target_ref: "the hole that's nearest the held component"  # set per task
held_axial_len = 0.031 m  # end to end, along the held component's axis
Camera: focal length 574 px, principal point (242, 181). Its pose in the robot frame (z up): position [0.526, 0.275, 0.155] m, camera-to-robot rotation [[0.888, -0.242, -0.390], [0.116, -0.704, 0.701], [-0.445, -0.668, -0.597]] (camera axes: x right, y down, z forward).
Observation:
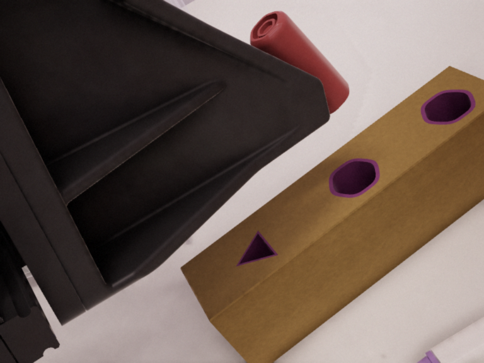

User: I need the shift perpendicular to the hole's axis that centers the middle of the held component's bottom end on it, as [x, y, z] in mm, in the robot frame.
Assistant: [-3.4, -2.5, 0.0]

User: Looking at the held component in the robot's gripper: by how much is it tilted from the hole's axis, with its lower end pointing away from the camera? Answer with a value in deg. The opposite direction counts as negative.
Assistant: 2

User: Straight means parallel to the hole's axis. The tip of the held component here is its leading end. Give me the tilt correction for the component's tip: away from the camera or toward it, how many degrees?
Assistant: Toward the camera, 2°

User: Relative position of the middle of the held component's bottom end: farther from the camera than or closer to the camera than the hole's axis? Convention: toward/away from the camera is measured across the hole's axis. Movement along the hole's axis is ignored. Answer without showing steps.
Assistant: Farther

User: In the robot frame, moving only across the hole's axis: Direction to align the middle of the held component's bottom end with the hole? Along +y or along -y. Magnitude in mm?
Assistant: 2.5 mm -y

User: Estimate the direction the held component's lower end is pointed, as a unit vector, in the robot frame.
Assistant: [0.22, 0.09, -0.97]

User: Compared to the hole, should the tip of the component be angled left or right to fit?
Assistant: Left.

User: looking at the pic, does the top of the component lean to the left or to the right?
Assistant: left

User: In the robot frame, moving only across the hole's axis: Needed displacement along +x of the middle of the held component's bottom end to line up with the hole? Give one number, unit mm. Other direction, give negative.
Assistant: -3.4

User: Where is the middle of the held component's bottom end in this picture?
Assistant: (331, 99)

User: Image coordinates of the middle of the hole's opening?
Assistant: (353, 177)

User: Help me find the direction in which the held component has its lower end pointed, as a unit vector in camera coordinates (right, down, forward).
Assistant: [0.64, 0.53, 0.56]

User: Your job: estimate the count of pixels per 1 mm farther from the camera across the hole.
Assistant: 2.1

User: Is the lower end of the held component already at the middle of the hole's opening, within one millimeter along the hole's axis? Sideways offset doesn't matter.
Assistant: No

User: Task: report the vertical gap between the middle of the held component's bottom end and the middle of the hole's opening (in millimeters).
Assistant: 29.2

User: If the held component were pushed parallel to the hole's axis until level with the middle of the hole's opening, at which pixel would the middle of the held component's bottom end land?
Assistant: (364, 169)
